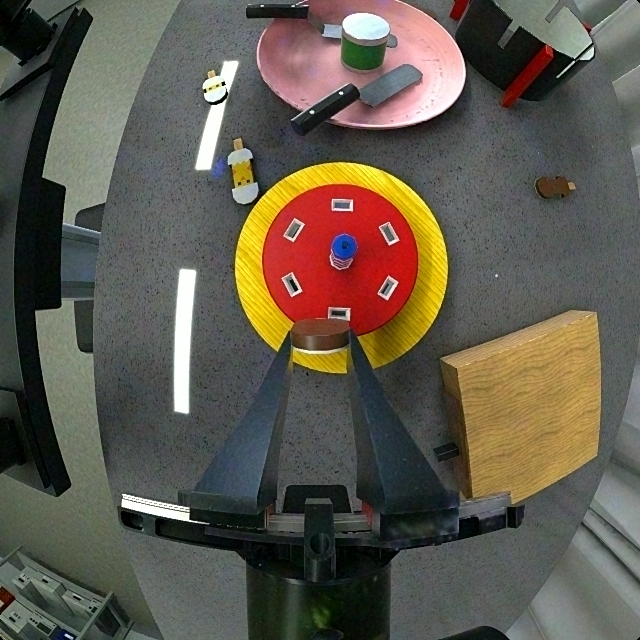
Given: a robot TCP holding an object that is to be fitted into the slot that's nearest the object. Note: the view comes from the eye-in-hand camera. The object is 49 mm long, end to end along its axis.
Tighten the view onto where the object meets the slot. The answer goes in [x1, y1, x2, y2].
[270, 270, 370, 370]
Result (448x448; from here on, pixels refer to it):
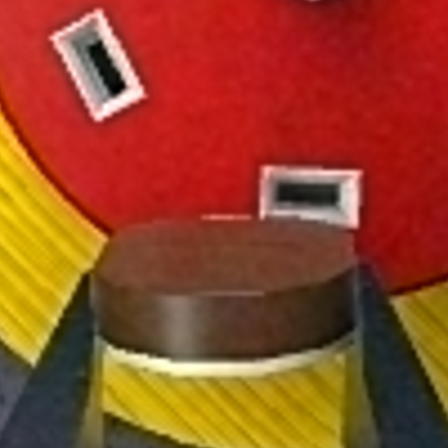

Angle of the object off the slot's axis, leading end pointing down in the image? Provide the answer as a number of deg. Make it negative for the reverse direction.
-8

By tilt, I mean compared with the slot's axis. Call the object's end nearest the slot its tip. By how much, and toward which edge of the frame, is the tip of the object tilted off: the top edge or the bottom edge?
8° toward the top edge

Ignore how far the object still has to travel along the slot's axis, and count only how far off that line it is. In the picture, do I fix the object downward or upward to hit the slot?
Fix it upward in the picture.

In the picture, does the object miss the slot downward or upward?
It misses downward in the picture.

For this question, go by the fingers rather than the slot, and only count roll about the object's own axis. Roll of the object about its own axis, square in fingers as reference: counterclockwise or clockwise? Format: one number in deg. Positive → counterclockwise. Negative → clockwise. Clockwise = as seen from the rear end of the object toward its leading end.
+3
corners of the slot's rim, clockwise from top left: (270, 175), (352, 178), (351, 218), (268, 216)
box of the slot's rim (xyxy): [268, 175, 352, 218]
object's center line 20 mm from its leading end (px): (231, 259)
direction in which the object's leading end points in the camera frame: [0.04, -0.21, 0.98]
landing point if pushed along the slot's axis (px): (240, 208)

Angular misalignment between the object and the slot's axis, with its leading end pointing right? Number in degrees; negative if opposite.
+1
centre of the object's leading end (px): (237, 221)
